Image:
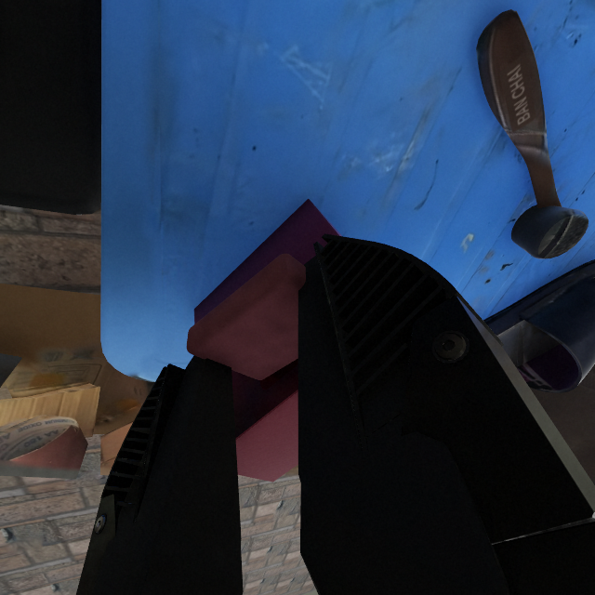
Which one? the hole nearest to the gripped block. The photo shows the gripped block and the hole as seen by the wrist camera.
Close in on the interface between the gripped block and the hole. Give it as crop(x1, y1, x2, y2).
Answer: crop(190, 260, 430, 500)
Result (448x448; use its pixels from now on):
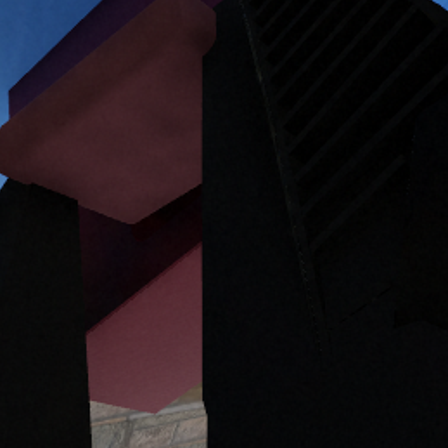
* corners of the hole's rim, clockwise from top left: (122, 192), (294, 46), (326, 92), (135, 247)
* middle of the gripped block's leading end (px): (213, 156)
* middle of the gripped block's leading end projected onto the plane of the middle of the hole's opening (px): (230, 168)
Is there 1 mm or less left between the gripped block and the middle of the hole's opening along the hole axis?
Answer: no
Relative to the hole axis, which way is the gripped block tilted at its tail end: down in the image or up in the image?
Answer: down
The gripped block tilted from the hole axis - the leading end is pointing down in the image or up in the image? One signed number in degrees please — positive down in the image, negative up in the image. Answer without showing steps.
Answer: -3
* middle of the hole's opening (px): (214, 147)
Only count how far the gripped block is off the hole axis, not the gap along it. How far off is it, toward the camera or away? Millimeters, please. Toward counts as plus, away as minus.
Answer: +7.9 mm
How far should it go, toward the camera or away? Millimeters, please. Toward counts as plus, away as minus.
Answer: -7.9 mm
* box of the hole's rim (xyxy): [122, 46, 326, 247]
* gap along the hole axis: 6.3 mm
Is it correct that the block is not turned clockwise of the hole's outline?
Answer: No
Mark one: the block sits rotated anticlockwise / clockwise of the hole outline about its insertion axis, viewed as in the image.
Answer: clockwise
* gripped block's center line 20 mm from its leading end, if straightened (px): (150, 116)
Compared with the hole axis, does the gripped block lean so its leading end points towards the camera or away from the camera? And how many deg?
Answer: 1° towards
